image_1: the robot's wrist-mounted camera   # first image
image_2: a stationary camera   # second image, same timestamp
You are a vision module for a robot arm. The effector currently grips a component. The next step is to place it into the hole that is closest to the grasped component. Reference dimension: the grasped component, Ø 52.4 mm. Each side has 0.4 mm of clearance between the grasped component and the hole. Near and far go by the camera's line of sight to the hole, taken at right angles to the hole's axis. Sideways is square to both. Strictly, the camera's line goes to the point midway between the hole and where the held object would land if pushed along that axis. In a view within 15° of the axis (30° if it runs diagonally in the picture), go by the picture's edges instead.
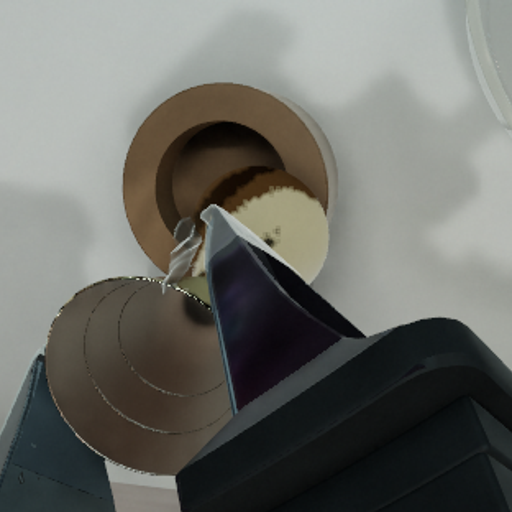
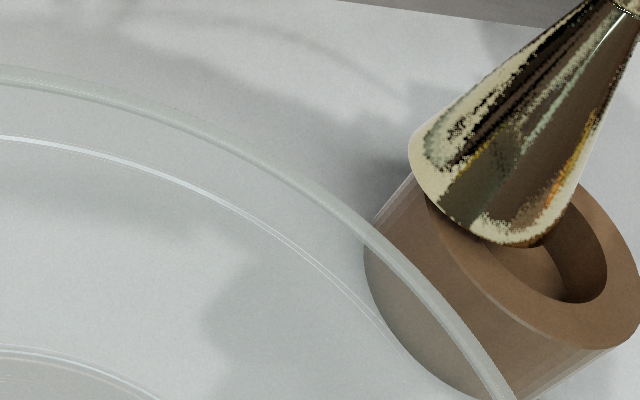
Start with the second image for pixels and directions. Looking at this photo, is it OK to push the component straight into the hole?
No. Tilt the component's tail end 4° down in the image, pivoting on its leading end. Move the component 21.4 mm down in the image and 6.1 mm farther from the camera. Then guide it straight in.
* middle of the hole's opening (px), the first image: [220, 191]
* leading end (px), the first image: [258, 235]
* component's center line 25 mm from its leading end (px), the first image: [245, 252]
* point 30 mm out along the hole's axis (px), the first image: [195, 200]
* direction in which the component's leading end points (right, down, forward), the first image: [0.31, -0.30, 0.90]
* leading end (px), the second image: [483, 181]
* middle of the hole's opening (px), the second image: [537, 228]
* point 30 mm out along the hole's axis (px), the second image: [605, 166]
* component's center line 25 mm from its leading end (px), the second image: [530, 122]
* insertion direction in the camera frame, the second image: [-0.44, 0.61, 0.66]
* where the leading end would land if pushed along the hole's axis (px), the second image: [478, 187]
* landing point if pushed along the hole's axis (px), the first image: [260, 234]
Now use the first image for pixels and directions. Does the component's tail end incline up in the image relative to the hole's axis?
no
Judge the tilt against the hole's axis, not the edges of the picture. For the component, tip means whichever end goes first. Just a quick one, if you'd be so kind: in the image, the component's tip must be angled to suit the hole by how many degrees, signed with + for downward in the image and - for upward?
+4°
